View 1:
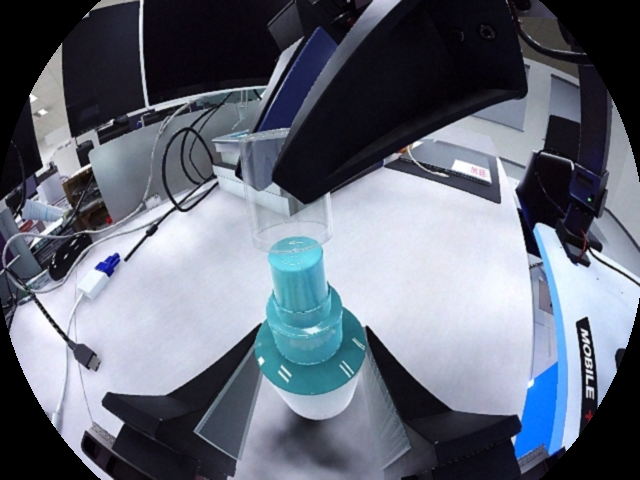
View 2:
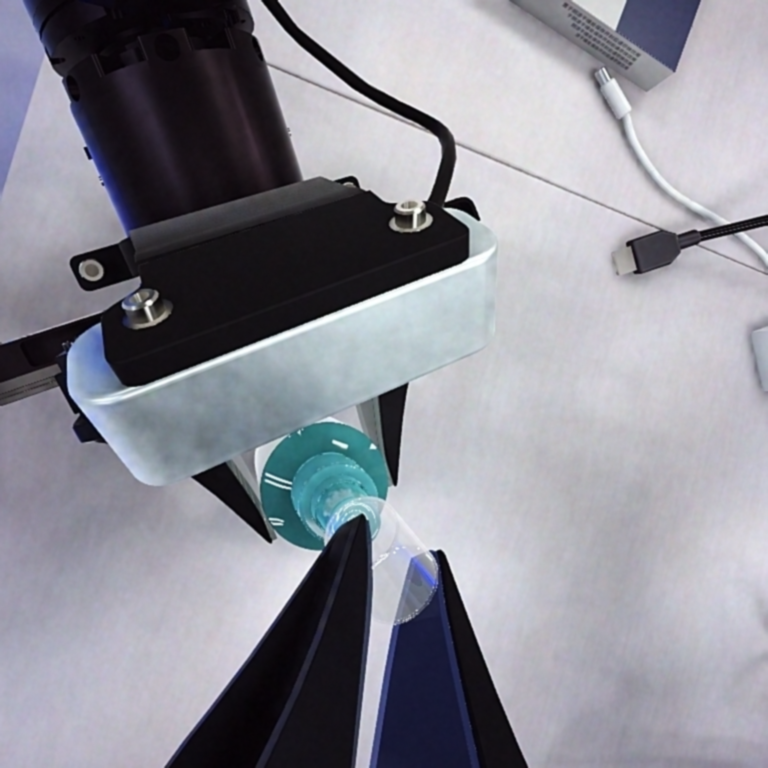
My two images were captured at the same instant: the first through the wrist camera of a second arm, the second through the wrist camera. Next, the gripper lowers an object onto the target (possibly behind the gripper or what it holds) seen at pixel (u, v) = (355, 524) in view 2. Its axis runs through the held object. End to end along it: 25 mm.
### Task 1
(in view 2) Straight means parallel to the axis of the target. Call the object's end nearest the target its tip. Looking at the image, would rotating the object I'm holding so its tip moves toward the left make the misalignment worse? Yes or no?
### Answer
Yes

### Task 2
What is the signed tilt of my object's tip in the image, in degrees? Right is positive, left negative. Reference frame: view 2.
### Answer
-6.9°

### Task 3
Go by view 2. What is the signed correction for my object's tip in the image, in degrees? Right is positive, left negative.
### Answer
6.9°

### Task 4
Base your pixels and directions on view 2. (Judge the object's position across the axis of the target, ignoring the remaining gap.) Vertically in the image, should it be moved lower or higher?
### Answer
Higher

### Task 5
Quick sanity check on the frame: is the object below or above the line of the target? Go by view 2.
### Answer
Below

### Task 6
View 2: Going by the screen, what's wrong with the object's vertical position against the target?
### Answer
It's low

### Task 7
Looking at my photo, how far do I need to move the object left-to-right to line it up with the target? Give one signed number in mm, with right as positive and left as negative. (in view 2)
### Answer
-1.0 mm

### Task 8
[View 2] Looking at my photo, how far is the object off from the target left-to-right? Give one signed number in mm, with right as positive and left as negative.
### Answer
+1.0 mm

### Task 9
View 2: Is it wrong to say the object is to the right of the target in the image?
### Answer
No

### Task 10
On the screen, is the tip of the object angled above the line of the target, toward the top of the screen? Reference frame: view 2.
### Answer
Yes

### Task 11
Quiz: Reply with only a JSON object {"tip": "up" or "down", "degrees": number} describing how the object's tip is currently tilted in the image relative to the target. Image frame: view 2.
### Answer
{"tip": "up", "degrees": 10.3}
